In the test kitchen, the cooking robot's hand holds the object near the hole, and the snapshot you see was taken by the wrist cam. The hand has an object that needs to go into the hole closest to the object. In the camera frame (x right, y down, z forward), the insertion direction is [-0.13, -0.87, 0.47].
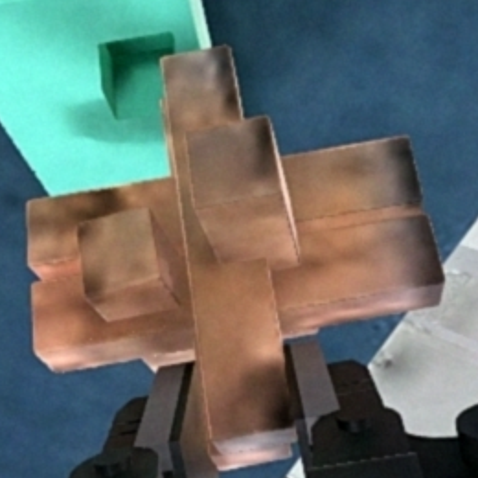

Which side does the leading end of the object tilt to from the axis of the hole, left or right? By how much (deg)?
0.6° left

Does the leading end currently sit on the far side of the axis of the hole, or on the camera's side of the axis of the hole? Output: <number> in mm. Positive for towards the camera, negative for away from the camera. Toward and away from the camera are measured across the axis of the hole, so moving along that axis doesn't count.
-5.3

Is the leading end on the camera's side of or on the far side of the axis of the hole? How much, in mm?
5.3 mm to the far side

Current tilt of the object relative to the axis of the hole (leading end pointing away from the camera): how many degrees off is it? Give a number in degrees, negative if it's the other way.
0.8

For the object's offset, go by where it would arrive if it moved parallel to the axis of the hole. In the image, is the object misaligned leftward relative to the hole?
No

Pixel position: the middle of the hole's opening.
(142, 79)

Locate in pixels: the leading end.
(197, 88)

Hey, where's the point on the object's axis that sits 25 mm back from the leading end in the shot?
(213, 197)

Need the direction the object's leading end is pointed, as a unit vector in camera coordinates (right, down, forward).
[-0.14, -0.87, 0.48]

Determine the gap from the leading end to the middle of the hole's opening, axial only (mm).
0.3

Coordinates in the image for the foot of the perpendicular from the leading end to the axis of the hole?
(142, 80)

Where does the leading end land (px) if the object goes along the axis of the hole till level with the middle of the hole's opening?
(197, 86)
